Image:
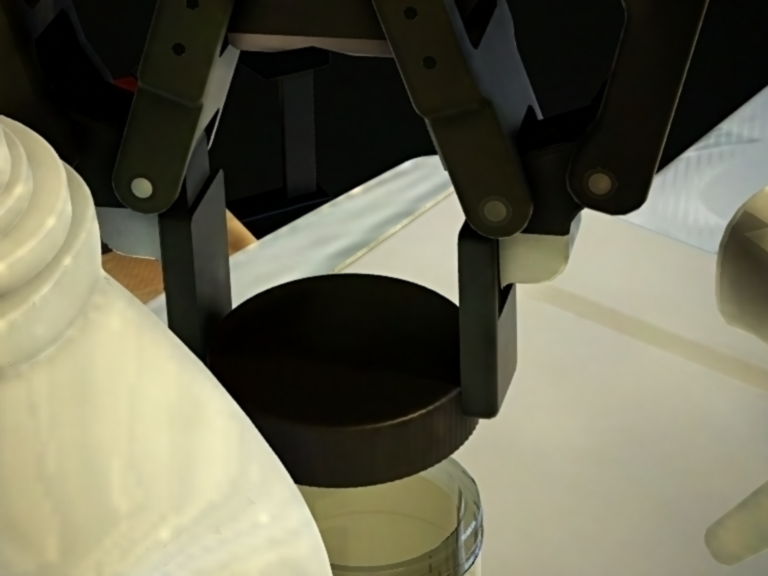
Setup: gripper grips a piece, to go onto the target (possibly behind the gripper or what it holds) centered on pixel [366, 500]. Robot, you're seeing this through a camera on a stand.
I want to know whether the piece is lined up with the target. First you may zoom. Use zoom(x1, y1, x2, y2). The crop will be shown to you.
zoom(120, 126, 570, 576)
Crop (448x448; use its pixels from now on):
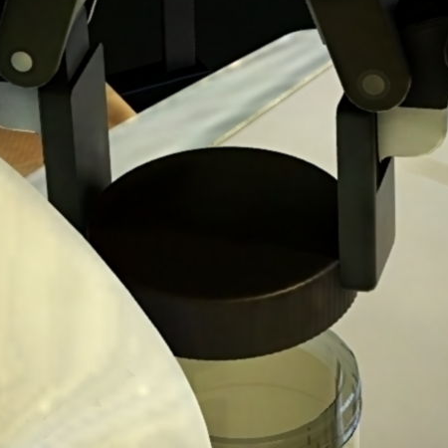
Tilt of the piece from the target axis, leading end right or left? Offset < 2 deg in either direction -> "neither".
neither
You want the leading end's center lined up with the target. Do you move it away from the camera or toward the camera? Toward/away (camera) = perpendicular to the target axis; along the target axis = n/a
away
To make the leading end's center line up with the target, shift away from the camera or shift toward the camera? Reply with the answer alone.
away
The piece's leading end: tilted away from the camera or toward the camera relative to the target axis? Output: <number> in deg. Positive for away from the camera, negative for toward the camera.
0
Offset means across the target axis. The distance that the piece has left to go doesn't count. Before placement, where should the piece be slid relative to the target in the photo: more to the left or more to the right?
It should be slid more to the right.
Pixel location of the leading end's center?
x=224, y=276
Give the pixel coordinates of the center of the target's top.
x=244, y=372
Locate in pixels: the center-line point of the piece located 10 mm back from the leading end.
x=222, y=233
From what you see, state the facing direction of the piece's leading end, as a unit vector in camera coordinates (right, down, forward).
[0.03, 0.83, 0.55]
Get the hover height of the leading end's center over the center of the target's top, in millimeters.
30.9 mm
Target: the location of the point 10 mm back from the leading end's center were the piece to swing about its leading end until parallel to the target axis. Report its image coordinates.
x=222, y=233
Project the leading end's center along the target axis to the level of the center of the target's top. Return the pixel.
x=228, y=406
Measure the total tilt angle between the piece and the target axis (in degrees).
1 deg
